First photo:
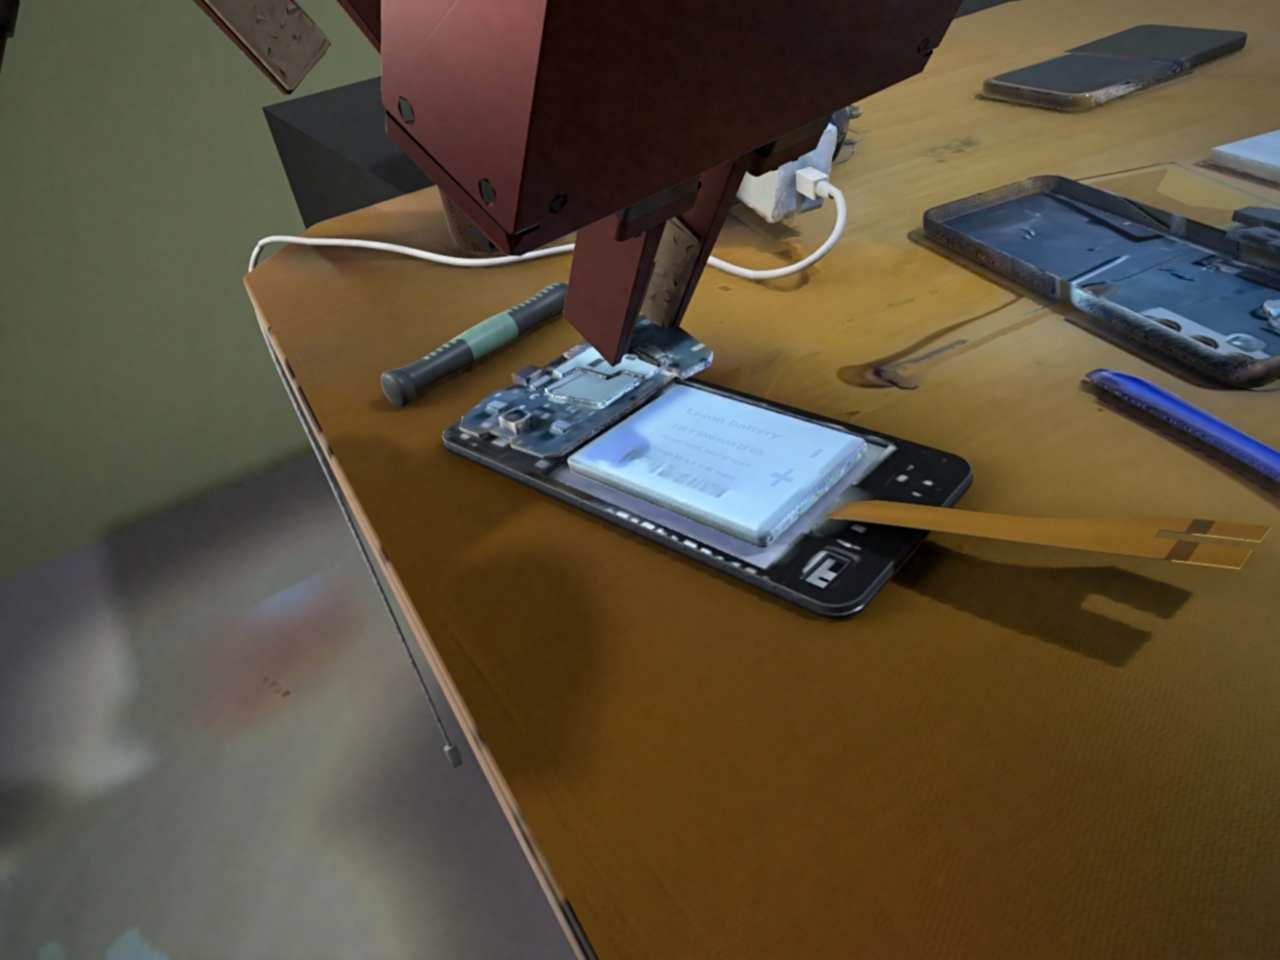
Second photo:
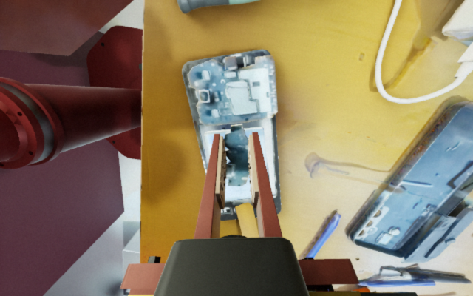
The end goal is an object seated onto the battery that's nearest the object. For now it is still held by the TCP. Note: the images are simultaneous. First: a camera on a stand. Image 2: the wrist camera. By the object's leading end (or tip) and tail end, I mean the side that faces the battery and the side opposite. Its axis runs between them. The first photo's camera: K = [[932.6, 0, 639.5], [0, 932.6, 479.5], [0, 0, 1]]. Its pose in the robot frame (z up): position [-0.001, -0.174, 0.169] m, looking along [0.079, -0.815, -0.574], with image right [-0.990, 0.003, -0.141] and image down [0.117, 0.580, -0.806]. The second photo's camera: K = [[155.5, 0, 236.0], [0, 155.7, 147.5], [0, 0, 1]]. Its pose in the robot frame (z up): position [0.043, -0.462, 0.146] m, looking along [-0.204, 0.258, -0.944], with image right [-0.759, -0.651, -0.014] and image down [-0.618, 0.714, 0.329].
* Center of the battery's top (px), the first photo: [712, 448]
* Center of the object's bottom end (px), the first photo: [648, 344]
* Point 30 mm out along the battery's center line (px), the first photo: [702, 362]
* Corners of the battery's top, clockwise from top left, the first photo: [563, 458], [671, 380], [869, 438], [765, 539]
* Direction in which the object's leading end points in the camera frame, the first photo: [0.12, 0.80, 0.58]
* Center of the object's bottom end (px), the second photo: [238, 156]
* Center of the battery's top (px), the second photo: [239, 166]
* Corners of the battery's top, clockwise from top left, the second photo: [203, 132], [263, 124], [270, 196], [218, 202]
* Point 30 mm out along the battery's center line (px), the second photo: [239, 183]
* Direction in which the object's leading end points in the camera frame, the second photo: [0.01, -0.35, 0.94]
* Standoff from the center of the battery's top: 29.4 mm
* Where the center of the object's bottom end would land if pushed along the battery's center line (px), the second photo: [238, 144]
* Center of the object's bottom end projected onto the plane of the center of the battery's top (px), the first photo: [661, 425]

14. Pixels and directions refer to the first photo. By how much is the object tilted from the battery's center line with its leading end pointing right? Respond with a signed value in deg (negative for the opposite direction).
-1

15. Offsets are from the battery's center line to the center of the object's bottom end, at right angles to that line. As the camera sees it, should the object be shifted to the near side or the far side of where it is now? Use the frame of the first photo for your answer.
the near side

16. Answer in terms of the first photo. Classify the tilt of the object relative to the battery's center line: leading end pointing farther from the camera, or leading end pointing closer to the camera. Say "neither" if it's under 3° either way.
neither
